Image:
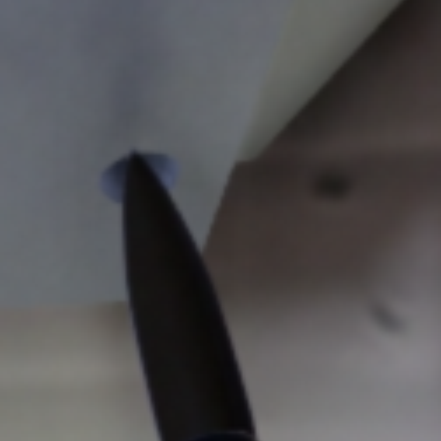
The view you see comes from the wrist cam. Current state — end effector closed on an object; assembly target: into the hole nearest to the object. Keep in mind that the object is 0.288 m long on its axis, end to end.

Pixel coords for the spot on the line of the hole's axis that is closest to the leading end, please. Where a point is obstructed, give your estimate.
(142, 189)
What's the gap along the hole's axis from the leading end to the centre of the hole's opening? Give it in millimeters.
1 mm
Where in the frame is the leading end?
(132, 150)
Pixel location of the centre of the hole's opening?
(139, 178)
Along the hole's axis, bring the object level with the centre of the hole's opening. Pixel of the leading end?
(130, 139)
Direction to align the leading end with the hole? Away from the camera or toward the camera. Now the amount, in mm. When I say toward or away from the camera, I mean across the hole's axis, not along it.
7 mm away
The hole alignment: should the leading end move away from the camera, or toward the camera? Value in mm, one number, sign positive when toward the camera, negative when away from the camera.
-7
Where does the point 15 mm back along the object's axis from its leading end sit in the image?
(164, 273)
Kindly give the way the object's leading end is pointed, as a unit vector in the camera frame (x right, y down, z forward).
[-0.21, -0.88, 0.42]
